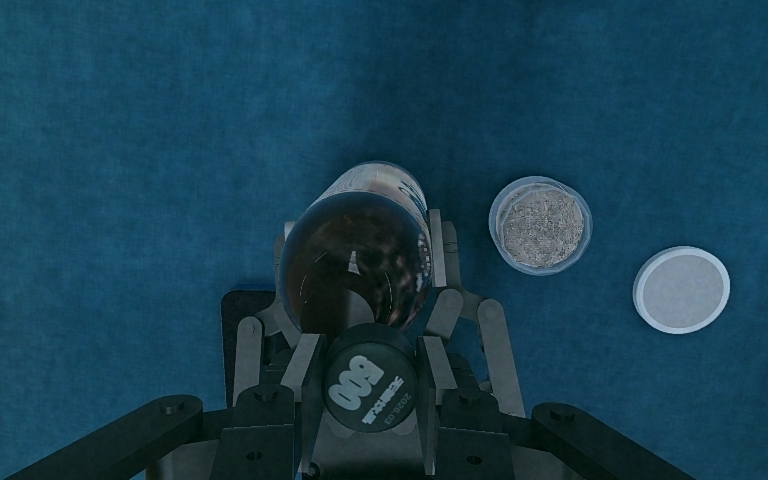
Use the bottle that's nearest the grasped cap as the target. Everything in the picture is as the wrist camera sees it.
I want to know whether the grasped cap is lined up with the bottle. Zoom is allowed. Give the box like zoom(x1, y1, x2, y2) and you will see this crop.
zoom(230, 200, 510, 480)
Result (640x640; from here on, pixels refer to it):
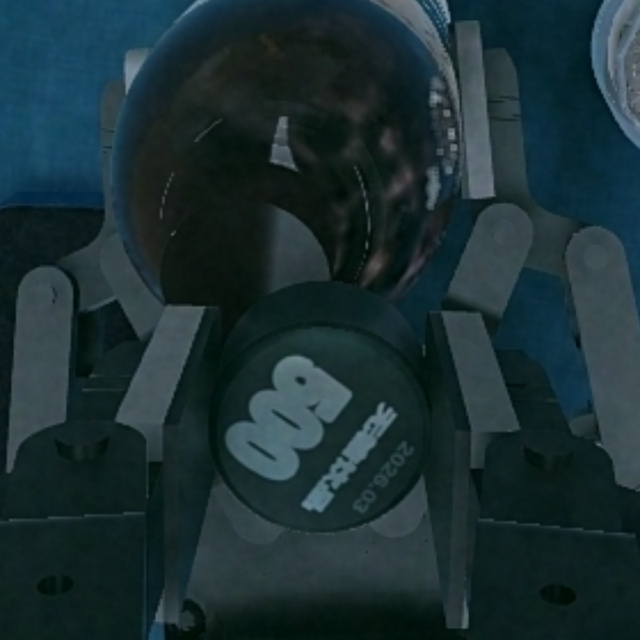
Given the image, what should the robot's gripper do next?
Tilt the grasped cap's back end 2.8° to the left and 3.9° away from the viewer, pivoting on its leading end. Shift the grasped cap 14 mm to the left and 7 mm toward the viewer. Then push it straight on.
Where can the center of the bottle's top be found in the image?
[244, 280]
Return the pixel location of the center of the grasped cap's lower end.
[322, 378]
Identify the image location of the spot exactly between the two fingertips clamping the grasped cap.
[321, 399]
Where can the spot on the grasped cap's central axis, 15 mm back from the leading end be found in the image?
[320, 431]
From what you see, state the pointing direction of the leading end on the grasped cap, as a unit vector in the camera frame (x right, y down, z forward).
[-0.01, -0.19, 0.98]
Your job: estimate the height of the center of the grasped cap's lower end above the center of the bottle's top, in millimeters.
8 mm
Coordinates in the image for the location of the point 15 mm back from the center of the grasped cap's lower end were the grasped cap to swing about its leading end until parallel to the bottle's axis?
[312, 437]
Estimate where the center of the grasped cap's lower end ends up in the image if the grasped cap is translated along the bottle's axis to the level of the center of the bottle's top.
[327, 350]
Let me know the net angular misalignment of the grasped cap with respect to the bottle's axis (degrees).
4.8°
